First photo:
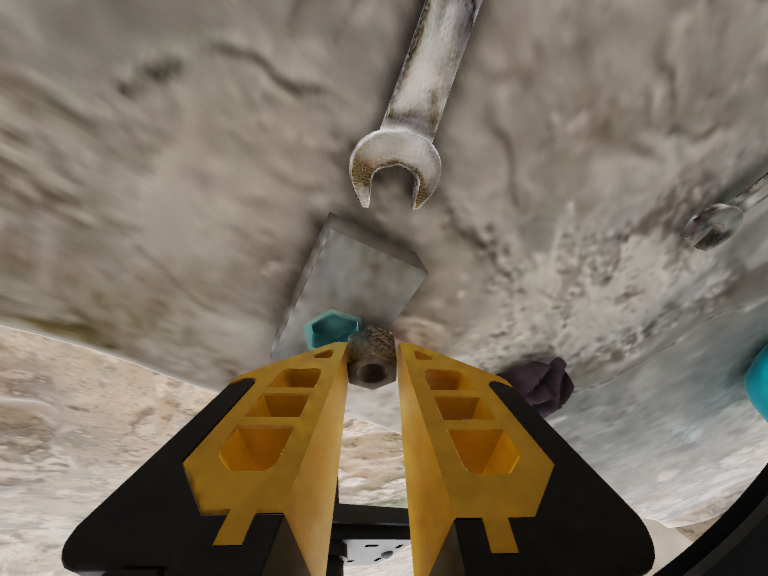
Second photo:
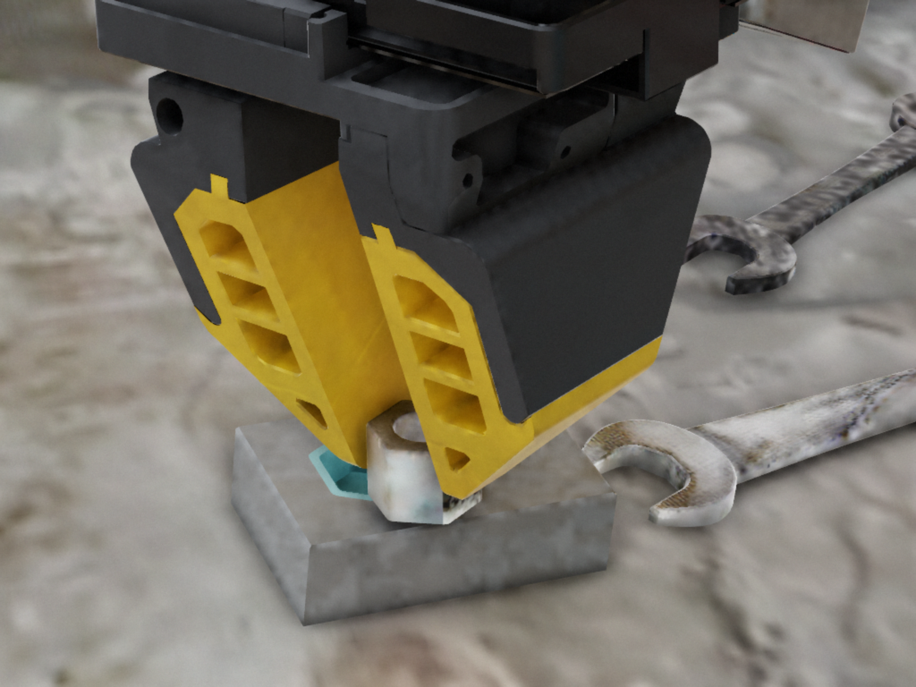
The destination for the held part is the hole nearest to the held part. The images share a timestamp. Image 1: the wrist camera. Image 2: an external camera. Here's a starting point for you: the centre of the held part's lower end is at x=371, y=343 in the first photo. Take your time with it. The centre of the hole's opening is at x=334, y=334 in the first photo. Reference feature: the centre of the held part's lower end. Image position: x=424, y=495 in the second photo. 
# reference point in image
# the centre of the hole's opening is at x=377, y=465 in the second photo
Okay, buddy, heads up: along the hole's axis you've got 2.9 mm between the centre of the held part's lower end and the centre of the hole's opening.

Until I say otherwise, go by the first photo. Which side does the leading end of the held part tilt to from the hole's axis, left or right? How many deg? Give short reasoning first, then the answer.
Leading end at x=371, y=343
10 mm back along its center line: x=372, y=364
If it were straight, that would be at x=375, y=364
The difference has a component of 3.1 px left
At about 2.78 px/mm, that's 3.1 / 2.78 = 1.1 mm
Its back end leans asin(1.1 / 10) = 6° that way, so its leading end points right
Answer: right, 6 deg
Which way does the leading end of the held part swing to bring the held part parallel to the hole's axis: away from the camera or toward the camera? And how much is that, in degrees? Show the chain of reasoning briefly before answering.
Leading end at x=371, y=343
10 mm back along its center line: x=372, y=364
If it were straight, that would be at x=375, y=364
The difference has a component of 0.2 px away from the camera
At about 1.85 px/mm, that's 0.2 / 1.85 = 0.1 mm
Its back end leans asin(0.1 / 10) = 1° that way, so its leading end points toward the camera
Answer: away, 1 deg
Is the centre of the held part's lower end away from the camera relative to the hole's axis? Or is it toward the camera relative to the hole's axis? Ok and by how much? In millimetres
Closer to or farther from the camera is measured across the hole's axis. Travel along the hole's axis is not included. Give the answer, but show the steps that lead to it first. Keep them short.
The first photo: leading end at x=371, y=343, hole at x=334, y=334
The second photo: leading end at x=424, y=495, hole at x=377, y=465
Let g be the gap along the axis, d the offset away from the first photo's camera, and s the offset to the right in the first photo
s ≈ 13.7 mm
In the first photo it looks 4.6 mm out along the axis: 0.68 g + 0.73 d - 0.07 s = 4.6
In the second photo it looks -4.4 mm out along the axis: 0.82 g - 0.47 d - 0.32 s = -4.4
Solving: g = 2.8 mm, d = 5.0 mm
Answer: away, 5.0 mm
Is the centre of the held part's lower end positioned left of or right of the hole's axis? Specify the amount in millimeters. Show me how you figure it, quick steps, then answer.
Leading end at x=371, y=343, hole at x=334, y=334
Gap along the axis ≈ 2.9 mm
Pushed straight in, it lands at x=370, y=338
Its miss has a component of 35.5 px right
Scale that way ≈ 2.58 px/mm
Offset = 35.5 / 2.58 = 13.8 mm
Answer: right, 13.8 mm
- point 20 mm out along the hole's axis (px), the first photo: x=335, y=377
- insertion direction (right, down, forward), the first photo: [-0.17, -0.55, 0.82]
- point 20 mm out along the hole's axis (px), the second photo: x=386, y=369
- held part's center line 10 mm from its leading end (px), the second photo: x=424, y=445
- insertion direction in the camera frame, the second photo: [-0.09, 0.84, 0.53]
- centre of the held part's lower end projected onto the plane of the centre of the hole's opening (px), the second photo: x=423, y=509
